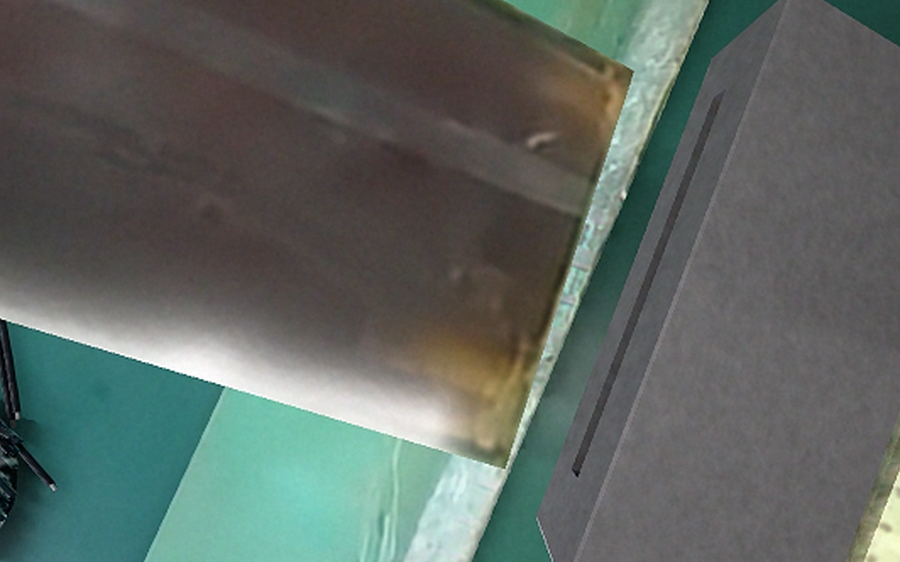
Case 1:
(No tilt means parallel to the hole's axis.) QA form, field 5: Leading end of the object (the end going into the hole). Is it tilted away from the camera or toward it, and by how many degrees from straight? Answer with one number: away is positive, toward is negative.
1.7°
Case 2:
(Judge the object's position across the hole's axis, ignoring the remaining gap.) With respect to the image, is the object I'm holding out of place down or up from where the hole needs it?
down
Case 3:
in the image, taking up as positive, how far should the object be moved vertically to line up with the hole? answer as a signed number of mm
+0.8 mm
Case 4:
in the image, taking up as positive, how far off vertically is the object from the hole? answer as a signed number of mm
-0.8 mm
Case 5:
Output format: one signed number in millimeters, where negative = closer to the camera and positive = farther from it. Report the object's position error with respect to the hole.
-1.6
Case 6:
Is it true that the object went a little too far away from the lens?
No
